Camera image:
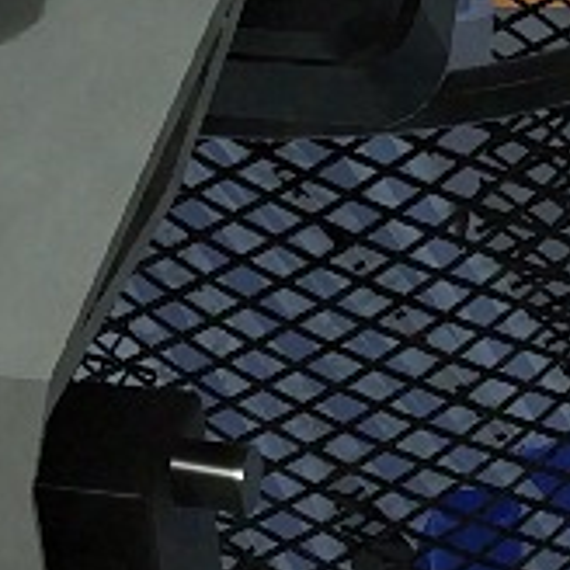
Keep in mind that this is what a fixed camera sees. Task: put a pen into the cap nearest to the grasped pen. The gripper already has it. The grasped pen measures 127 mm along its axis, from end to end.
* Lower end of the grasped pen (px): [461, 248]
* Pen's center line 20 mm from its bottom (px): [457, 57]
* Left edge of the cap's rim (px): [438, 508]
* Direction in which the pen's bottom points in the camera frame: [0.00, 0.87, 0.49]
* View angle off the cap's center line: 61.9°
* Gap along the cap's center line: 26.3 mm
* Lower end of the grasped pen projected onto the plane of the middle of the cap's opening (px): [470, 483]
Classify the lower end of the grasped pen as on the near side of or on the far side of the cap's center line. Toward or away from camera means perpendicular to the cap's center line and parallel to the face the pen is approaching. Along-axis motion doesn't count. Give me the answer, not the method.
Far side
